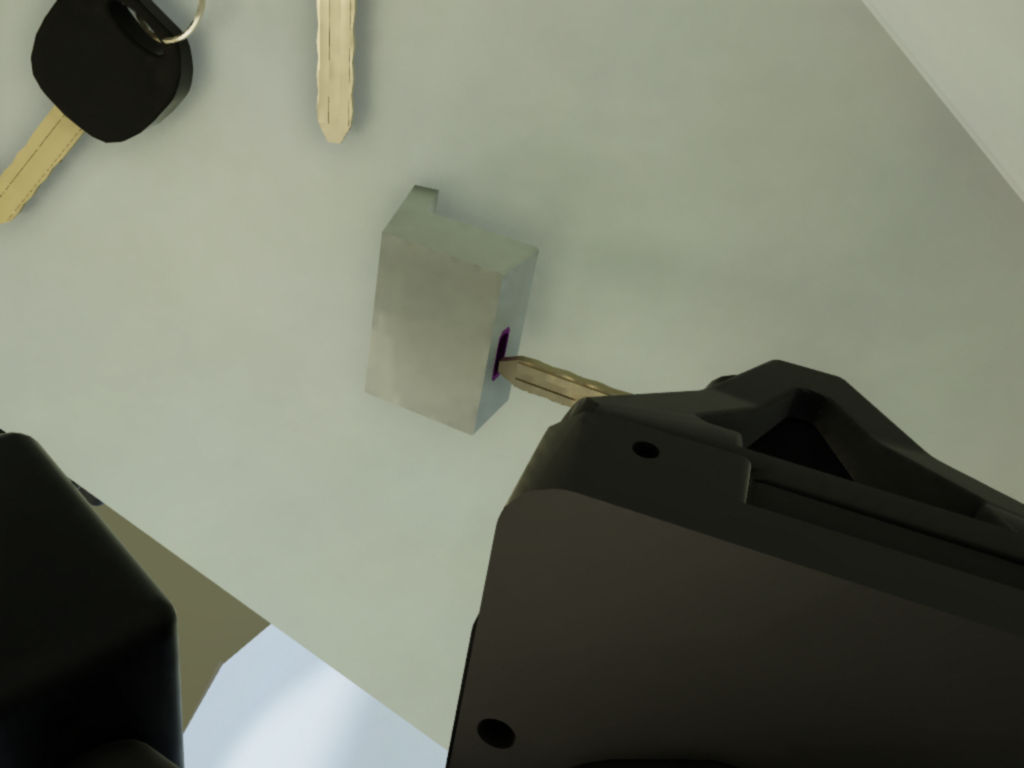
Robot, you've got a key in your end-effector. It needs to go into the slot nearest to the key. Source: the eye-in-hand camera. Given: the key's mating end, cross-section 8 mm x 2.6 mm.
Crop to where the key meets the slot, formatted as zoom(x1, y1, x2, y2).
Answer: zoom(450, 270, 610, 430)
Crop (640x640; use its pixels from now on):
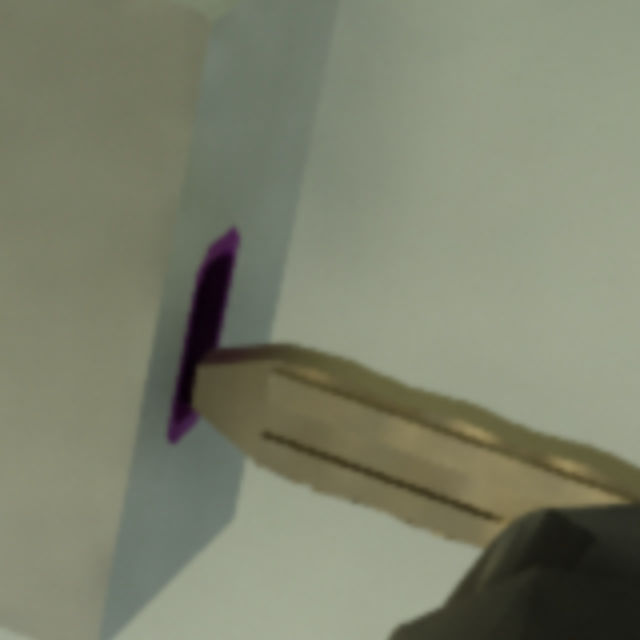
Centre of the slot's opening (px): (203, 336)
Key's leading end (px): (199, 378)
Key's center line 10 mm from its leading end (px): (377, 443)
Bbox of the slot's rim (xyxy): [175, 249, 231, 422]
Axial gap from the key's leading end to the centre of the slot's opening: 1.2 mm
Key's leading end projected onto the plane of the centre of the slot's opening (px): (178, 370)

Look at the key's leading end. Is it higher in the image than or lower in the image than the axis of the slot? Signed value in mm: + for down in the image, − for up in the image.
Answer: 2.1

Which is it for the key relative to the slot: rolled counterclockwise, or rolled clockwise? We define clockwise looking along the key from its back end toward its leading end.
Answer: Counterclockwise

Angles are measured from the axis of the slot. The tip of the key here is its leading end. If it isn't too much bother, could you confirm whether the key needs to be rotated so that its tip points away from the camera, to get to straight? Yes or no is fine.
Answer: Yes

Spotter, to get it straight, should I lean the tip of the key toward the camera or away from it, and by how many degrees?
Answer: Away from the camera, 4.3°

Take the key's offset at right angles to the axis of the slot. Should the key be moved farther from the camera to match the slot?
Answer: Yes
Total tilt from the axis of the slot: 4.3°
